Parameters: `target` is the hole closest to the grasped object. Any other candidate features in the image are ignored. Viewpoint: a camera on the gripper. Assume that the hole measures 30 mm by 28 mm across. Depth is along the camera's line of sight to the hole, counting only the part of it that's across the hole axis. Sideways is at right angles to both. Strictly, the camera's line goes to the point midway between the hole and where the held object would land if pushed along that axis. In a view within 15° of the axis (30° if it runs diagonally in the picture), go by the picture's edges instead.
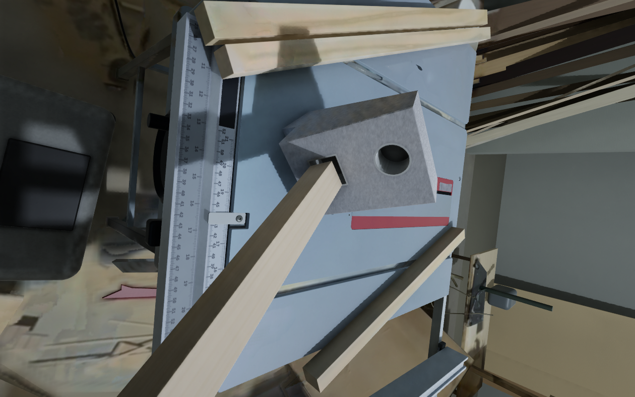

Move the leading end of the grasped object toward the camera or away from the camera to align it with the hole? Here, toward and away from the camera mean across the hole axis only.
toward
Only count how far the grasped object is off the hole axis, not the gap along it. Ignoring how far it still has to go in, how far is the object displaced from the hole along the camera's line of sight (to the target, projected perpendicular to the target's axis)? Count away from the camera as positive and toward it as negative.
+2.1 mm
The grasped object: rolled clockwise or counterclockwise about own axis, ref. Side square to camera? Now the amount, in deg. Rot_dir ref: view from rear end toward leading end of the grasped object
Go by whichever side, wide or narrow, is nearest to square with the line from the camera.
clockwise, 36 degrees
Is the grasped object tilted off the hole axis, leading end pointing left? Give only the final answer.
no
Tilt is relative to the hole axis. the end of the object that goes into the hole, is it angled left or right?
right
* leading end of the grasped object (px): (326, 175)
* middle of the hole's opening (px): (327, 172)
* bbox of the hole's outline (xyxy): [308, 155, 346, 187]
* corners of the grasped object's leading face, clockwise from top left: (309, 166), (331, 160), (342, 184), (320, 188)
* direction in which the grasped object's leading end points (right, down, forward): [0.38, -0.56, 0.74]
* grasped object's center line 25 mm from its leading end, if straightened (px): (316, 190)
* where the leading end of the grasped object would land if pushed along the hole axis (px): (326, 174)
